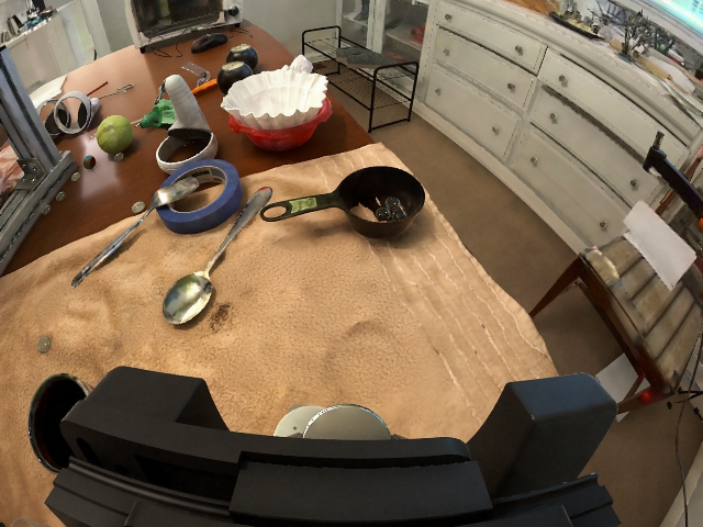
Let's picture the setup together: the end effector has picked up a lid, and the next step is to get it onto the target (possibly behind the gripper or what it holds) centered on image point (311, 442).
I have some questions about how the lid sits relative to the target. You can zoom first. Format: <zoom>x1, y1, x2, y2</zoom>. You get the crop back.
<zoom>190, 307, 410, 527</zoom>
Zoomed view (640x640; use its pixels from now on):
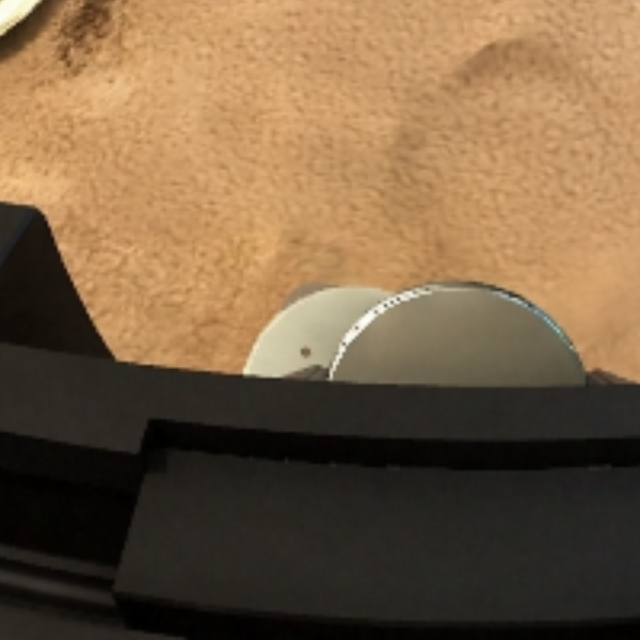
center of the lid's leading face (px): (456, 408)
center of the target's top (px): (354, 393)
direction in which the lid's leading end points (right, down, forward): [-0.02, 0.42, 0.91]
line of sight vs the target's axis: 6°
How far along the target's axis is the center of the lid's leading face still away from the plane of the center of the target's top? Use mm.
Hard to tell when looking along the axis: about 0 to 17 mm. A side view would help.
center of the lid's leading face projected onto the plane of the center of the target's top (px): (455, 409)
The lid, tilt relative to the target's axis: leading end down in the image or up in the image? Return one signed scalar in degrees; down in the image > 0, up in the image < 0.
-10
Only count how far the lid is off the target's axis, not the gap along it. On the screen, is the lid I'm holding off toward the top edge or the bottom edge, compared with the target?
bottom
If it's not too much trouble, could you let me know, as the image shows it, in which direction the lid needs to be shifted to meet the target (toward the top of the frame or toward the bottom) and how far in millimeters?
Toward the top of the frame, 2.4 mm
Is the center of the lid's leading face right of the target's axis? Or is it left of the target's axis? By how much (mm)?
right, 17.1 mm
